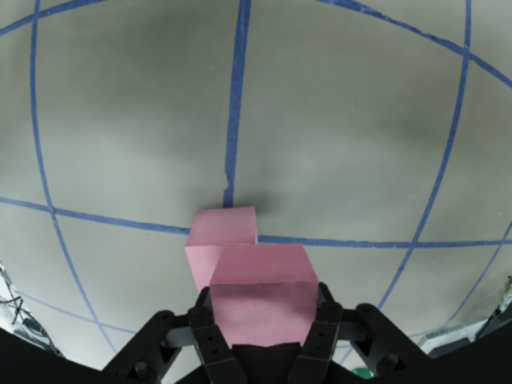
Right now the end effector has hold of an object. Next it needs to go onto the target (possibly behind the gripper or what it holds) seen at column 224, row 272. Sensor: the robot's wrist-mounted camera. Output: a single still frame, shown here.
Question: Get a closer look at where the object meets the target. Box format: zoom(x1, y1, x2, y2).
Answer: zoom(150, 124, 410, 384)
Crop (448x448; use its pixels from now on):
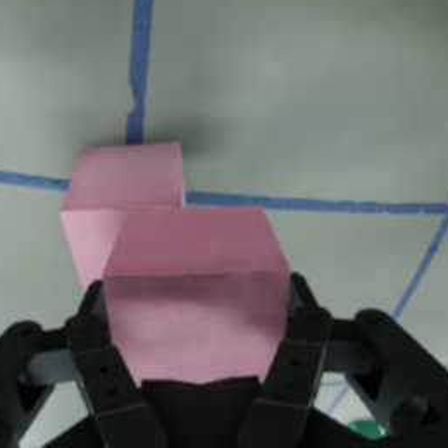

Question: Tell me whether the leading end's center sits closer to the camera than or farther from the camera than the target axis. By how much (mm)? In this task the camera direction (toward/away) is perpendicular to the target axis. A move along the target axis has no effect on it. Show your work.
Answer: Leading end at (196, 265), target at (127, 255)
Gap along the axis ≈ 17.2 mm
Pushed straight on, it lands at (194, 240)
Its miss has a component of 17.8 px closer to the camera
Scale that way ≈ 1.48 px/mm
Offset = 17.8 / 1.48 = 12.0 mm
So: 12.0 mm closer

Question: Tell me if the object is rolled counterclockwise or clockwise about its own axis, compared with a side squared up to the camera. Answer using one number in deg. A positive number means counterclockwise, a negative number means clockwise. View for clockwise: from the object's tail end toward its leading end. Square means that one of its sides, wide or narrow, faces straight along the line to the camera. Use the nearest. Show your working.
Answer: Across its leading end, its midline runs from (131, 266) to (260, 262)
Square to the camera, that would run from (131, 266) to (260, 262)
So it's rolled about 0°
So: 0

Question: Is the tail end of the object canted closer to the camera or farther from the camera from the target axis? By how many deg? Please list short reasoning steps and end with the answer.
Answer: Leading end at (196, 265)
50 mm back along its center line: (198, 331)
If it were straight, that would be at (200, 357)
The difference has a component of 21.5 px closer to the camera
At about 1.53 px/mm, that's 21.5 / 1.53 = 14.1 mm
Its tail end leans asin(14.1 / 50) = 16° that way, so its leading end points farther from the camera
So: 16 degrees closer

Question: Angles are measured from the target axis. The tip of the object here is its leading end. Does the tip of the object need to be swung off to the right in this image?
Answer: No.

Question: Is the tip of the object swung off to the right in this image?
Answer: Yes.

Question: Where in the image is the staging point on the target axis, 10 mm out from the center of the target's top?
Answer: (125, 269)

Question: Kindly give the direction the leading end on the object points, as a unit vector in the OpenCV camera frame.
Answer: [0.01, -0.15, 0.99]

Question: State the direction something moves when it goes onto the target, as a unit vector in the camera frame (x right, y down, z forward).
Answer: [-0.01, -0.42, 0.91]
